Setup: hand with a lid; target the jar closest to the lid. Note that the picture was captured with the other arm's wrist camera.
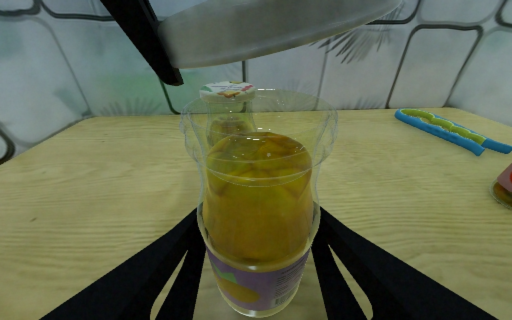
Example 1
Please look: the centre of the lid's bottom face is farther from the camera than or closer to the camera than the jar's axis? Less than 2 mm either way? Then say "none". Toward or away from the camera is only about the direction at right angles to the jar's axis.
none
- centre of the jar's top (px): (258, 103)
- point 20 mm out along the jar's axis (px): (259, 35)
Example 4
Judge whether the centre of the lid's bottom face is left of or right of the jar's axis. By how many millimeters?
right, 3 mm
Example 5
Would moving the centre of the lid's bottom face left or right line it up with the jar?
left
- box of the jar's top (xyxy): [179, 86, 338, 139]
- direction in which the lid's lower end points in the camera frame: [0.23, 0.74, 0.63]
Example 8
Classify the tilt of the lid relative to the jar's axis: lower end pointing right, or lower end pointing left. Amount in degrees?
right, 13 degrees
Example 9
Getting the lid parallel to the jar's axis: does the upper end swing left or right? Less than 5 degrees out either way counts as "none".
right
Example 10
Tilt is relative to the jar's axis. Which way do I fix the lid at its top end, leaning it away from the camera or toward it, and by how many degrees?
Away from the camera, 6°
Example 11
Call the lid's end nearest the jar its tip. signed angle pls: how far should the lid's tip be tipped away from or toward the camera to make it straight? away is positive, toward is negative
-6°
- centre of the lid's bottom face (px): (271, 32)
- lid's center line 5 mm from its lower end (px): (268, 10)
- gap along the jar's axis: 21 mm
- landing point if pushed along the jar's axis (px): (268, 104)
